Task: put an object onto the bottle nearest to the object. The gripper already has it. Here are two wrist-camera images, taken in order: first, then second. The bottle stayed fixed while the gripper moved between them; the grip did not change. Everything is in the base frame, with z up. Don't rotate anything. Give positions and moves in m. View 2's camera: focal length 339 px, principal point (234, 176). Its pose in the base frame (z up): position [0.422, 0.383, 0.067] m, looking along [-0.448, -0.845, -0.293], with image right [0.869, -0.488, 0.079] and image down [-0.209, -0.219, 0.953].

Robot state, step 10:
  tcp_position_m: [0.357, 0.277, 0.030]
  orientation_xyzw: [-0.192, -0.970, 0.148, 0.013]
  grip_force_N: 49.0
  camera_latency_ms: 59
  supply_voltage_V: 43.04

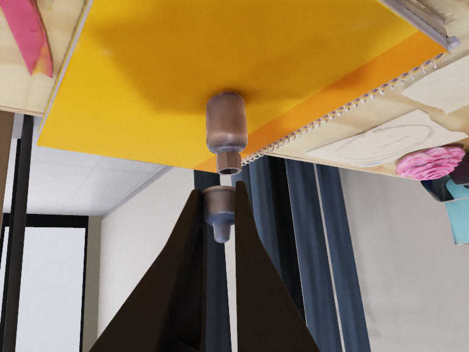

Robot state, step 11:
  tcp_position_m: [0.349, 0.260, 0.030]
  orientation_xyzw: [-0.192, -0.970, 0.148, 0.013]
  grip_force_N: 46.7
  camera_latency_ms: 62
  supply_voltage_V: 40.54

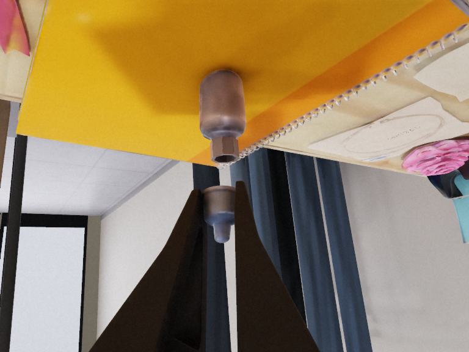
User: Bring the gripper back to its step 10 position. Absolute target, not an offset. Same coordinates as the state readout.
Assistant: [0.357, 0.277, 0.030]

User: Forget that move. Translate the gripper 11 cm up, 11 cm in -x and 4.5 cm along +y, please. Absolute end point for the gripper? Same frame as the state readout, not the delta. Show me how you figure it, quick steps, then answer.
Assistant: Now at [0.349, 0.260, 0.030]
Move by [-0.110, 0.045, 0.110]
x: 0.349 - 0.110 = 0.239
y: 0.260 + 0.045 = 0.305
z: 0.030 + 0.110 = 0.140
So: [0.239, 0.305, 0.140]
